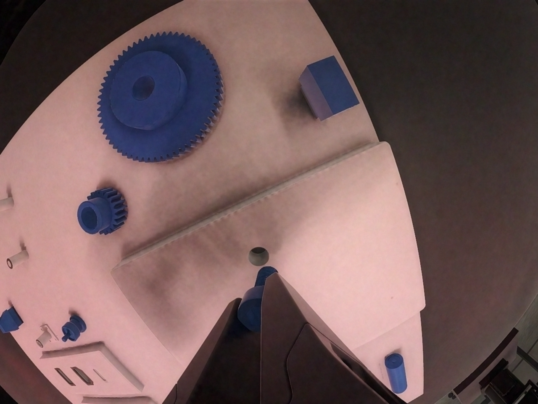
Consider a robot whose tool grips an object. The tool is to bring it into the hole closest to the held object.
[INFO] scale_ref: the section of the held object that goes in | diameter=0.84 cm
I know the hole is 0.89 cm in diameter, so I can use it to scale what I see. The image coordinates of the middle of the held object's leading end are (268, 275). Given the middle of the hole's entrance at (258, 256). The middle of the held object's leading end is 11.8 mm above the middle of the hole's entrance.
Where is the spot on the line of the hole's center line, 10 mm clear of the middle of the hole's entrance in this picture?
(259, 266)
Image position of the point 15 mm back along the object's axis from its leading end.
(264, 294)
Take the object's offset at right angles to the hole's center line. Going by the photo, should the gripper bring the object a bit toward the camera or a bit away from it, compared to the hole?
A bit toward the camera, 3 mm.
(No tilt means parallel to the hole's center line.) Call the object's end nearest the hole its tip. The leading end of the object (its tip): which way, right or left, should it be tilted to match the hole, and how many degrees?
Left, 8°
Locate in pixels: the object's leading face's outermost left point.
(257, 275)
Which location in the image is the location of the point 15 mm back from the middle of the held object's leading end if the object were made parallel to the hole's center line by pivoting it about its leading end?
(270, 295)
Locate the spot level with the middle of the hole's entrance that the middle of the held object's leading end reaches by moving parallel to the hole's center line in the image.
(266, 262)
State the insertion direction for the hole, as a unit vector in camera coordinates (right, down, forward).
[-0.06, -0.19, 0.98]
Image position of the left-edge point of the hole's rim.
(248, 257)
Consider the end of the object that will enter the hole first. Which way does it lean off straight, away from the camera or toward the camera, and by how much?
Away from the camera, 3°
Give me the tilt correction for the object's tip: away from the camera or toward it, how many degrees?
Toward the camera, 3°
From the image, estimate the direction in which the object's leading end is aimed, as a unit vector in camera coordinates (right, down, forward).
[0.08, -0.15, 0.99]
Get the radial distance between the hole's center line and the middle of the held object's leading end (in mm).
4
